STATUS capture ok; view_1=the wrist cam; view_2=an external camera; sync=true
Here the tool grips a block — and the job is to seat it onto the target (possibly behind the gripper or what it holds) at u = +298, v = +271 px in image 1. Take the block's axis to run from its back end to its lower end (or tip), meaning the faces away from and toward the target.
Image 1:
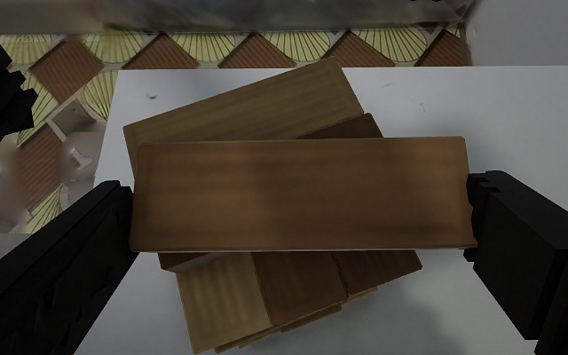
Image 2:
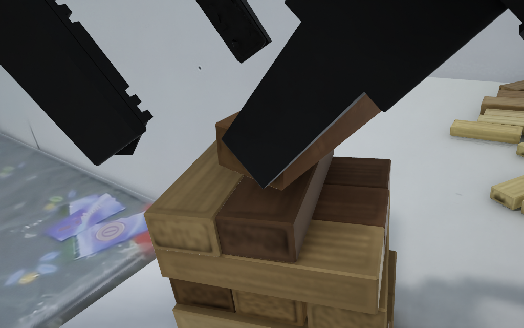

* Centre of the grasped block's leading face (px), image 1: (299, 202)
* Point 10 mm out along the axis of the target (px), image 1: (298, 267)
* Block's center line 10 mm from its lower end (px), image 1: (299, 194)
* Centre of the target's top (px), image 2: (351, 202)
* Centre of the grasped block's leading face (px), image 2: (313, 133)
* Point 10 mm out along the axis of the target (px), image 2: (351, 175)
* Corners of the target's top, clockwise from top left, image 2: (323, 182), (389, 187), (385, 226), (310, 218)
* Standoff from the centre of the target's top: 2.2 cm
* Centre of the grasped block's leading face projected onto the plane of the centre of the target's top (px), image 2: (316, 191)
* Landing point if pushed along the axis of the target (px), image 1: (299, 223)
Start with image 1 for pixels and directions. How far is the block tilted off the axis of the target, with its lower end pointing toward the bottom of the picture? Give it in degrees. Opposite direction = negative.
-7
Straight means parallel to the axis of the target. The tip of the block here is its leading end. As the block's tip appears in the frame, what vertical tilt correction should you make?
Tip tilted down
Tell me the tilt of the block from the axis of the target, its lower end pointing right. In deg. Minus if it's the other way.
0
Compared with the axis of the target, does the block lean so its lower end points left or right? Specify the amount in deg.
0°
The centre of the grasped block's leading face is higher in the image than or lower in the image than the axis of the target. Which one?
Higher
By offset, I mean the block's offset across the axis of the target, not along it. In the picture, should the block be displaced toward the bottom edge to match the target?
Yes
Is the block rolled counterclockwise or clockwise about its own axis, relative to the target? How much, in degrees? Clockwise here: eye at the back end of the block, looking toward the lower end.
Clockwise, 19°
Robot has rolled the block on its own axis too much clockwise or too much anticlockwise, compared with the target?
clockwise
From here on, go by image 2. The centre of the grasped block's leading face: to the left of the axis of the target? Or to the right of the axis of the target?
Left
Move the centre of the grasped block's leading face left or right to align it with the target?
Right
